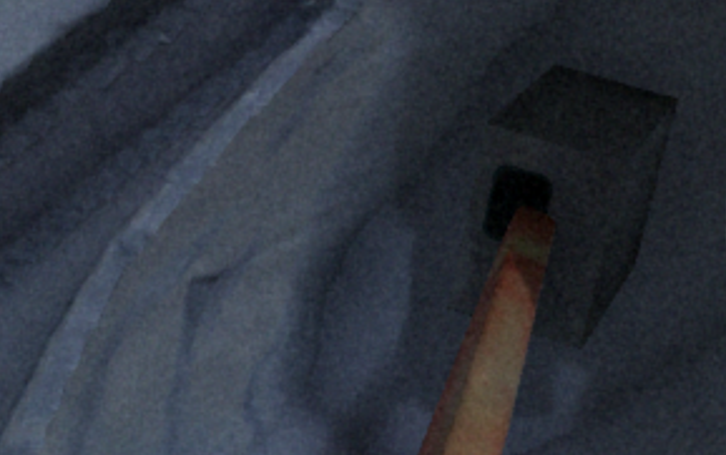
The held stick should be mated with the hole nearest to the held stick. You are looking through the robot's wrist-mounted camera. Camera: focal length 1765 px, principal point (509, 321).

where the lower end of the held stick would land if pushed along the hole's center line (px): (538, 217)
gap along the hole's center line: 3 mm
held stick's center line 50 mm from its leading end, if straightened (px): (442, 326)

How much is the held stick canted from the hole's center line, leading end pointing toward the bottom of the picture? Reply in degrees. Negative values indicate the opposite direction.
-4

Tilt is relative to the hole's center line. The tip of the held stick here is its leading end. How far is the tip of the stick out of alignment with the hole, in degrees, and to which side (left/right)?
8 degrees, left

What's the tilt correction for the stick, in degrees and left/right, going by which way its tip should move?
8° right
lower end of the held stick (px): (533, 223)
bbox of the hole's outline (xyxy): [484, 166, 551, 248]
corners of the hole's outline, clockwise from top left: (499, 166), (551, 181), (535, 248), (484, 233)

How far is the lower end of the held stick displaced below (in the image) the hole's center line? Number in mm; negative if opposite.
1

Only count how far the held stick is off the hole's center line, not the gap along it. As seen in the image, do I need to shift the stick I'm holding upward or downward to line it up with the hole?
upward
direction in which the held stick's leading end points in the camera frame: [0.13, -0.40, 0.91]

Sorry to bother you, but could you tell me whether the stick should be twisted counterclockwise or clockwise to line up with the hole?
Counterclockwise

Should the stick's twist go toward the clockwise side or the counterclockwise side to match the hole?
counterclockwise
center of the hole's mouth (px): (517, 207)
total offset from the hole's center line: 4 mm
